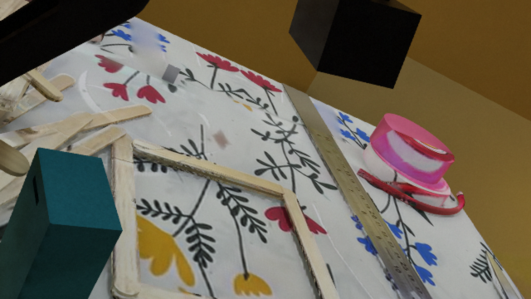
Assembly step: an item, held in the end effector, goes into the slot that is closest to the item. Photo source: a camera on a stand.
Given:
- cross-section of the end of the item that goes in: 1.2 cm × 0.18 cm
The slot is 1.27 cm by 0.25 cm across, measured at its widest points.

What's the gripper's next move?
Swing the item's rear end 24° toward the bottom of the picture and 5° toward the viewer, pivoting on its leading end. Move the item 6 mm toward the bottom of the picture and 6 mm toward the viewer. Then slide it straight in.
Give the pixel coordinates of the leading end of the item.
(28, 171)
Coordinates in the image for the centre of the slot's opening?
(35, 190)
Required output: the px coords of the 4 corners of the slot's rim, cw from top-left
(34, 174), (38, 200), (36, 206), (32, 180)
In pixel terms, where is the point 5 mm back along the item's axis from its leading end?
(14, 162)
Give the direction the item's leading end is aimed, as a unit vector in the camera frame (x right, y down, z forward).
[0.71, 0.56, 0.42]
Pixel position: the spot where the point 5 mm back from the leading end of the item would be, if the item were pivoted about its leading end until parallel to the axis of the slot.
(11, 168)
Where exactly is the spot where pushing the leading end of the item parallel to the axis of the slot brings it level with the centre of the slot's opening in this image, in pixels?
(34, 172)
